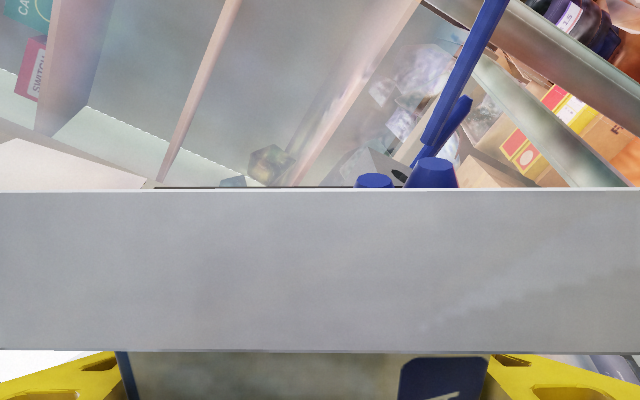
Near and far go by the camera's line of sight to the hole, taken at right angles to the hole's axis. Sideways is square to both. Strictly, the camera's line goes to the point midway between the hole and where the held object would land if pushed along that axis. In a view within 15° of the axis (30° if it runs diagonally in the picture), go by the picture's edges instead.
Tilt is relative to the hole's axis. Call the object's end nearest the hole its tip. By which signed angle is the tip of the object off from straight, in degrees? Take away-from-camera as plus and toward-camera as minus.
+16°
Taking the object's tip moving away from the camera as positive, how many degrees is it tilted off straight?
16°
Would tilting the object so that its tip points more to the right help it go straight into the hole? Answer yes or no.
no
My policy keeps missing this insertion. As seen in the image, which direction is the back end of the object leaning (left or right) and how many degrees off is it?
Left, 8 degrees
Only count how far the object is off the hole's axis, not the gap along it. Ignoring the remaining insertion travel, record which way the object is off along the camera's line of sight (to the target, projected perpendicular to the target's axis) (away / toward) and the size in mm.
Away, 3.9 mm
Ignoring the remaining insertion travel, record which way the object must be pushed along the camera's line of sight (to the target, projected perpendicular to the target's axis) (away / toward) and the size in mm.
Toward, 3.9 mm
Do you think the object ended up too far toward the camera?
No
